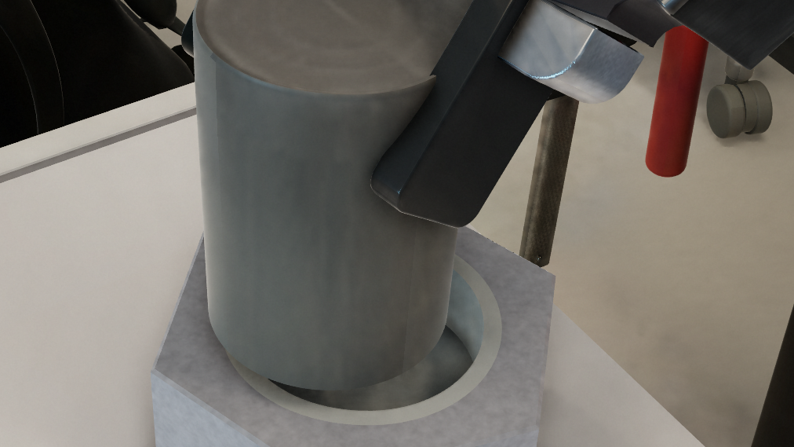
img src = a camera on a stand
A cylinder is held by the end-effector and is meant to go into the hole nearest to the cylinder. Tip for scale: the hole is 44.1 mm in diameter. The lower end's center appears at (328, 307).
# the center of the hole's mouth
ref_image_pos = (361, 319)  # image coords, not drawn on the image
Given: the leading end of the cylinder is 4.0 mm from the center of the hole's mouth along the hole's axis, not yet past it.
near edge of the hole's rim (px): (359, 411)
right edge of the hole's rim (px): (484, 324)
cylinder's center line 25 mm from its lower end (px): (332, 198)
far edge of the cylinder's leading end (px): (332, 229)
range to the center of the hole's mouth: 28.3 cm
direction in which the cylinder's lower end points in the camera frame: [-0.05, 0.76, 0.65]
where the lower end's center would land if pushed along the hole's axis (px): (327, 323)

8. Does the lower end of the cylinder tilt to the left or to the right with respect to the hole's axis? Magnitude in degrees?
0 deg

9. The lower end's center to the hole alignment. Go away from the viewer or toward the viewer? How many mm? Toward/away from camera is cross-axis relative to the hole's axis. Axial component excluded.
1.2 mm away

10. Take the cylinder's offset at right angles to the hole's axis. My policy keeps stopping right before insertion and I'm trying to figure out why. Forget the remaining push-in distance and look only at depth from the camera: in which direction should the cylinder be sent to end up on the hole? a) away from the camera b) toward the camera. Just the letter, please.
a

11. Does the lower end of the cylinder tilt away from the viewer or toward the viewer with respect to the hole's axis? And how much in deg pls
0 deg

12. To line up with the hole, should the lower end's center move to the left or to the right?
right
